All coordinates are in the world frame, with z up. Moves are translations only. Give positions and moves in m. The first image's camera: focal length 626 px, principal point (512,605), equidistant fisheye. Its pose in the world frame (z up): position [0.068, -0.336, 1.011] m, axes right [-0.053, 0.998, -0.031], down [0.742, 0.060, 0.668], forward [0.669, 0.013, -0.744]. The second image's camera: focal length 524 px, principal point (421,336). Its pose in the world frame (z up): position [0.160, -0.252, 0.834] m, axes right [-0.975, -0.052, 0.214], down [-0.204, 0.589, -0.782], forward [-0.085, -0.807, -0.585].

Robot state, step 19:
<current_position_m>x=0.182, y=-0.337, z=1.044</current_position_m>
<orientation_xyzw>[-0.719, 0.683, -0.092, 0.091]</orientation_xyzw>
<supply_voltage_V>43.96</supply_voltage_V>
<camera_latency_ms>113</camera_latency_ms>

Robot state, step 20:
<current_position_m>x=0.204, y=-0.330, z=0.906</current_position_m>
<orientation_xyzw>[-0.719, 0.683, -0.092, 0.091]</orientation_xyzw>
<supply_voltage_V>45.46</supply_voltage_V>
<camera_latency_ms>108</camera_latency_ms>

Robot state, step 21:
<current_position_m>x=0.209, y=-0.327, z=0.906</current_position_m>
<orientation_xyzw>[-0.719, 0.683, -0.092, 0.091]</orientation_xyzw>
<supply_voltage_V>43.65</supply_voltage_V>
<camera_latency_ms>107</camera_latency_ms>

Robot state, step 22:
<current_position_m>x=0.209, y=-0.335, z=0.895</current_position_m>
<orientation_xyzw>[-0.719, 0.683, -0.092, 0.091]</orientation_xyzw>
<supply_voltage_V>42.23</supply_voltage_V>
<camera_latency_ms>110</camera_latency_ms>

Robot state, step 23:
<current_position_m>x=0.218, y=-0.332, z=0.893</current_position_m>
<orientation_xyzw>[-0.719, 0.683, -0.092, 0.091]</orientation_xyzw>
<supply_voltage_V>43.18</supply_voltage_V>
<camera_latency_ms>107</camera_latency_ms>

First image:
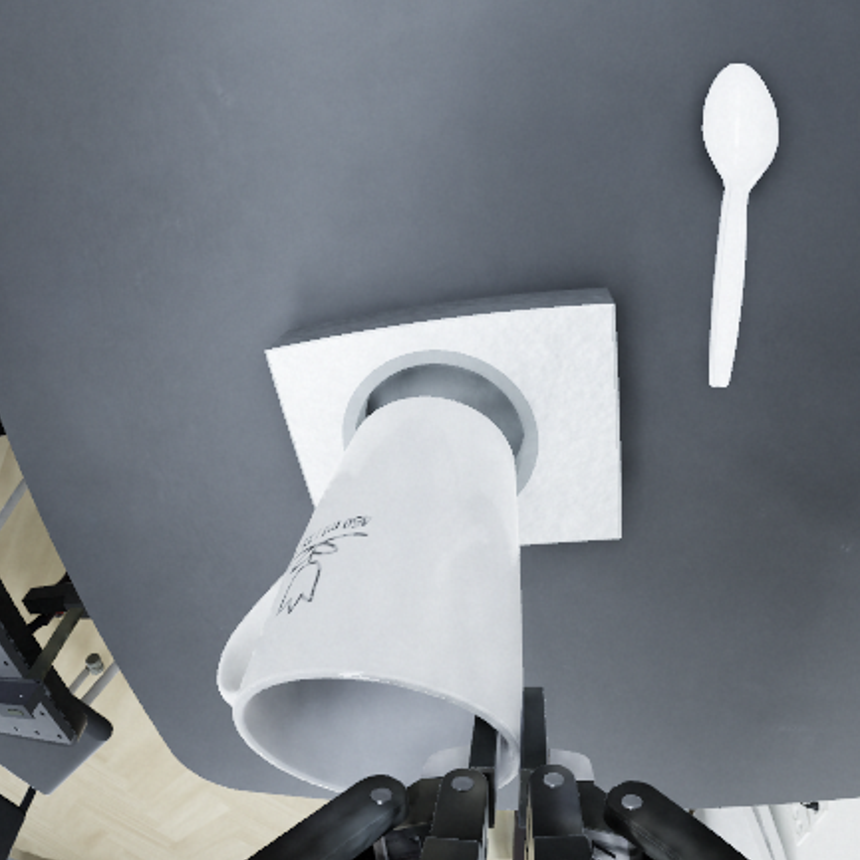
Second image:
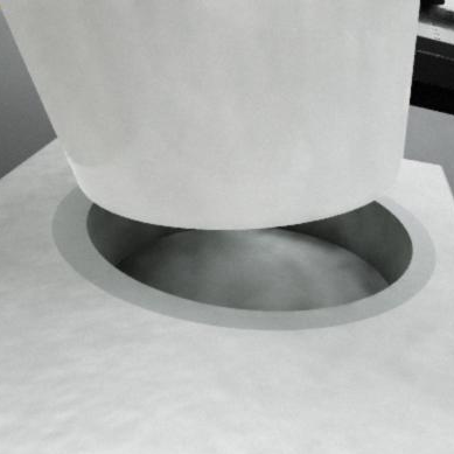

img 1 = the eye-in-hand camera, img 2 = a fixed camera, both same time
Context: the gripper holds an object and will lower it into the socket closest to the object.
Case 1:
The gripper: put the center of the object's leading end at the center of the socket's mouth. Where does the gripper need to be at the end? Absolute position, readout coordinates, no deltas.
x=0.214, y=-0.331, z=0.881
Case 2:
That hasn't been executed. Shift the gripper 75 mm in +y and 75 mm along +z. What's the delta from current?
x=0.000, y=0.075, z=0.075
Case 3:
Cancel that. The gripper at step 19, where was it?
x=0.182, y=-0.337, z=1.044
